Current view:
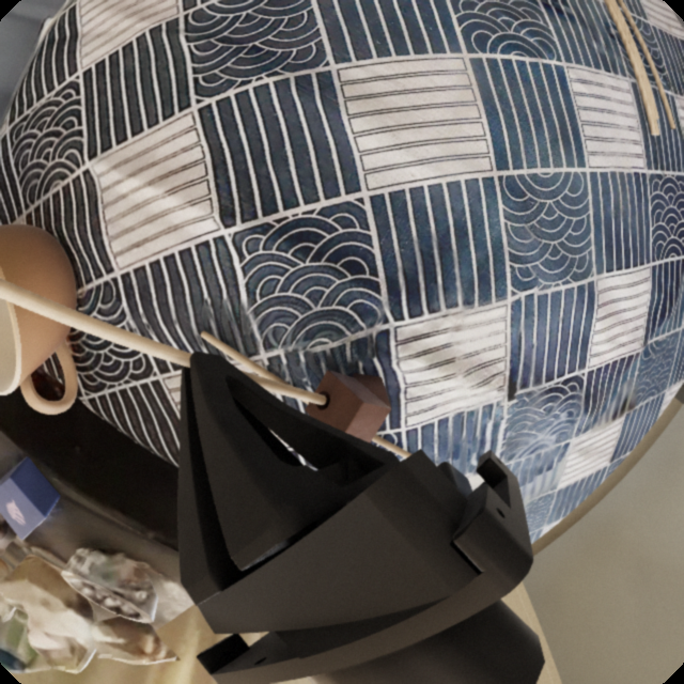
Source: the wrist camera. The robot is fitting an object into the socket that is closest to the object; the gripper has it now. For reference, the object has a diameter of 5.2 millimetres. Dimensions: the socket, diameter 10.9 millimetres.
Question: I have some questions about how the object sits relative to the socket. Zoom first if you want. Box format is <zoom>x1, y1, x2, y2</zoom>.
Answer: <zoom>270, 330, 380, 440</zoom>
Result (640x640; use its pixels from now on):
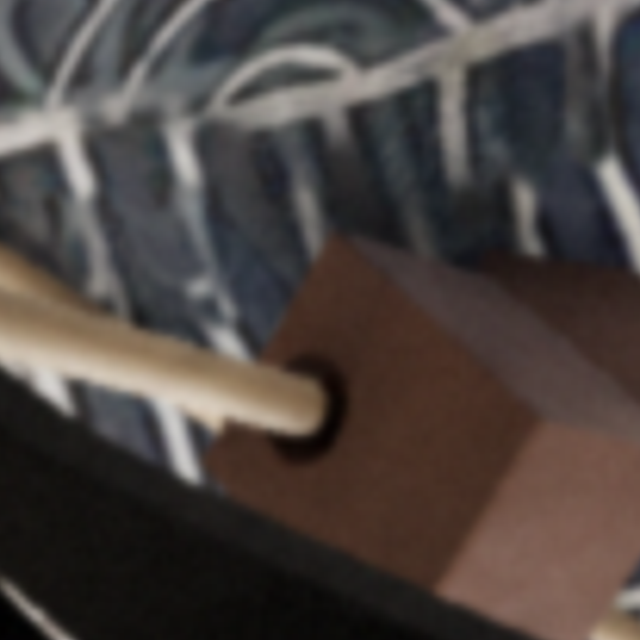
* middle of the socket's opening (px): [305, 408]
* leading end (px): [307, 407]
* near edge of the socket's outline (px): [345, 417]
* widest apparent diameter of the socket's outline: 116 px
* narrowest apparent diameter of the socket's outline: 78 px
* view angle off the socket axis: 48 degrees
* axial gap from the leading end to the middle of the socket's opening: 2.4 mm
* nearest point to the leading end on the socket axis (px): [286, 404]
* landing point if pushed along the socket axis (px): [326, 412]
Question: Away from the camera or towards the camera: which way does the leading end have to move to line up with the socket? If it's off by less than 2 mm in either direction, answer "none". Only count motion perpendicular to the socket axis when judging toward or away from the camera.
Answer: away
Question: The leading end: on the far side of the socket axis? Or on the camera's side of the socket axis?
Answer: camera's side
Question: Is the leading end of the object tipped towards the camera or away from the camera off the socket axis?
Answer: away
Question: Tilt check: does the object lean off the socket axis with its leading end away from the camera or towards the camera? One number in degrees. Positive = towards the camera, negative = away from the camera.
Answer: -7
